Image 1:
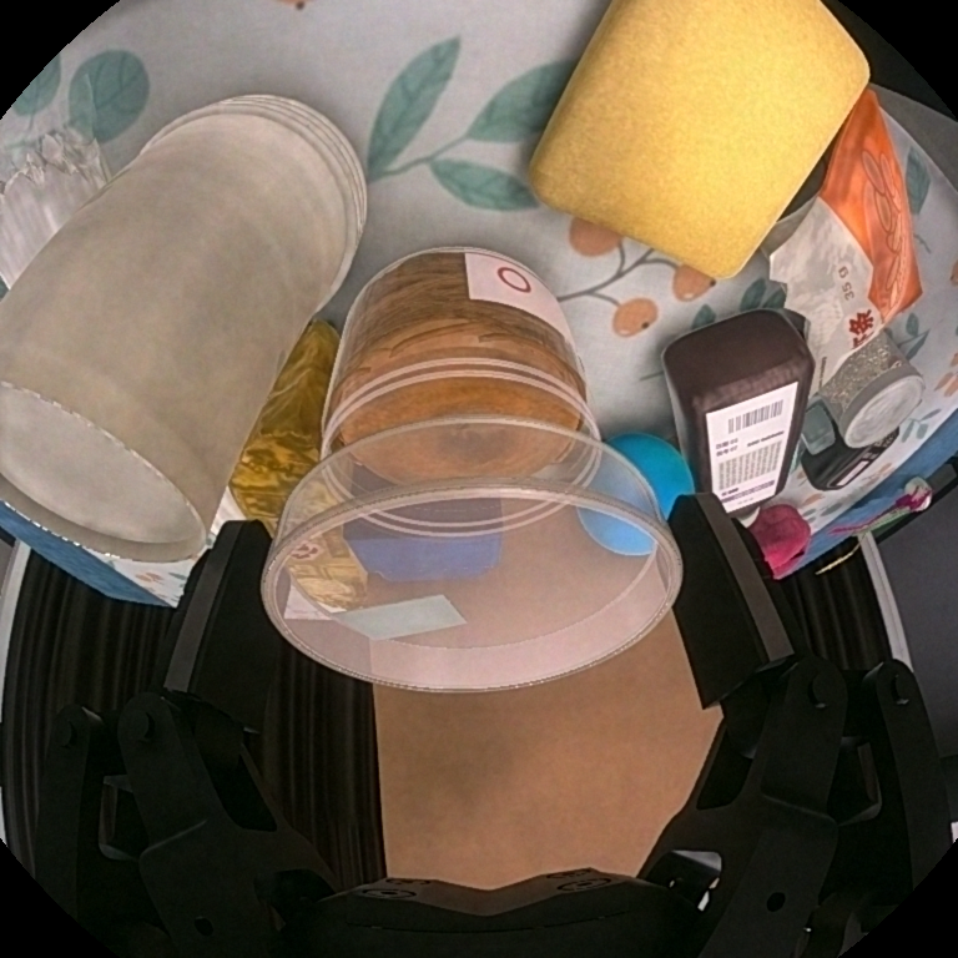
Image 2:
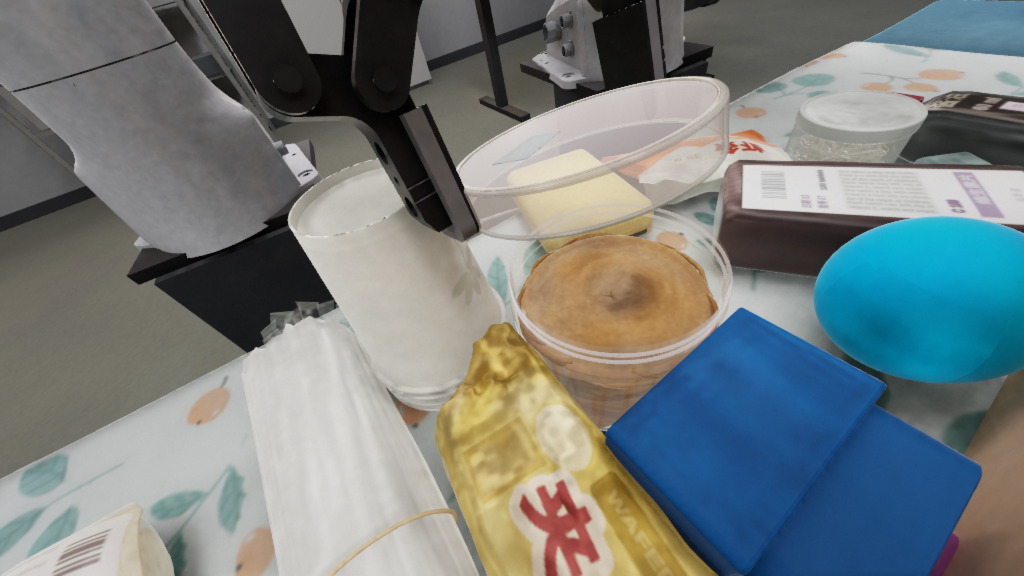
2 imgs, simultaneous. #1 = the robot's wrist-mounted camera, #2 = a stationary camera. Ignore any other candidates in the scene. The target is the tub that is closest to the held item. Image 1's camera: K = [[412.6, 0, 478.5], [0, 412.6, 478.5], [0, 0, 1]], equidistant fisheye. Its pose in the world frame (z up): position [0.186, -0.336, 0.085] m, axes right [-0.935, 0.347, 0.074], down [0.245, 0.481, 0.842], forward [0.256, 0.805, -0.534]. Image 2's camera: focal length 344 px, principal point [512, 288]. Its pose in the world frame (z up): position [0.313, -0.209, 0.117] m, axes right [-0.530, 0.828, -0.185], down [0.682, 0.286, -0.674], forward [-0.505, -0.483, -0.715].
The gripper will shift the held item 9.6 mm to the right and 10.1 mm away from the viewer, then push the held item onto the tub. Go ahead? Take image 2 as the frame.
Not yet. That move goes the wrong way. Swing the held item's back end 10.4° to the right and 8.9° toward the viewer, pivoting on its leading end. Move the held item 9.6 mm to the right and 10.1 mm toward the viewer. Then push it straight on.
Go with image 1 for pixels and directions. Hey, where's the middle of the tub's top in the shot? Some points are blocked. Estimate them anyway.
[462, 477]
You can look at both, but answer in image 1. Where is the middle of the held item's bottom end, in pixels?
[471, 573]
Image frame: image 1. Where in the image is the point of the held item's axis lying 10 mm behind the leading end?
[473, 614]
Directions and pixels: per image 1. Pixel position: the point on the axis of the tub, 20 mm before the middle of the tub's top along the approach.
[466, 542]
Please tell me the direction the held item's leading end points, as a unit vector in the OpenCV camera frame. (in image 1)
[-0.06, -0.69, 0.72]
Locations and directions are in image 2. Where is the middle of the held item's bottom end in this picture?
[583, 172]
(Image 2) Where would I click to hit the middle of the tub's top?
[611, 264]
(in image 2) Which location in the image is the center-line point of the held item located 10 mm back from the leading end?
[576, 142]
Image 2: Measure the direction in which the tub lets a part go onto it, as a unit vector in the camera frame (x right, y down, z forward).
[0.19, 0.67, 0.72]
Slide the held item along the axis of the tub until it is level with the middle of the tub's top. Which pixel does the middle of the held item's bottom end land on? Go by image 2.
[586, 247]
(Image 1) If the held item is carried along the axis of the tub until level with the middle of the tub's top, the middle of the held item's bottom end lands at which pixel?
[463, 448]
